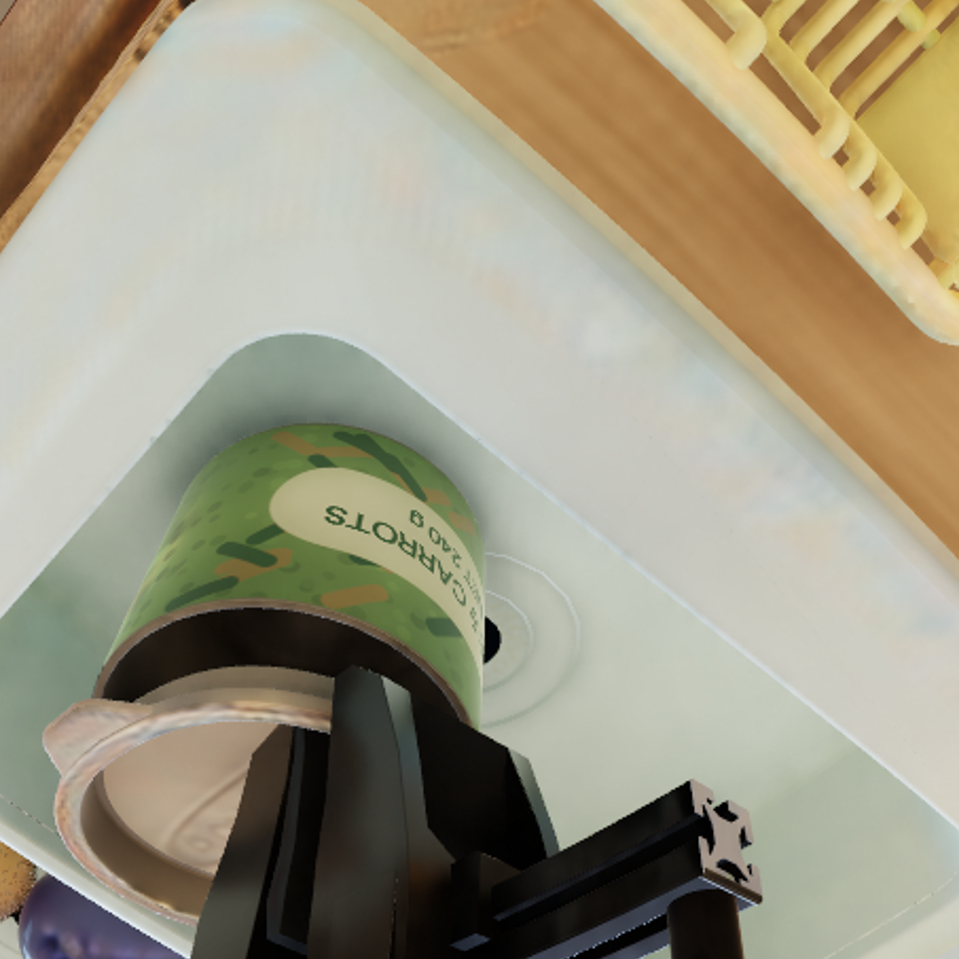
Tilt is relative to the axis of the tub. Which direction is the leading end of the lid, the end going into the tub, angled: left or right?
left
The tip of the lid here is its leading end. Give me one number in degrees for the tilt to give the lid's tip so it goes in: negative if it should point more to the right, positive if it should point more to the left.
-6°
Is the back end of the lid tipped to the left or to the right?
right
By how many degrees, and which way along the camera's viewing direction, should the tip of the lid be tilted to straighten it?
7° away from the camera
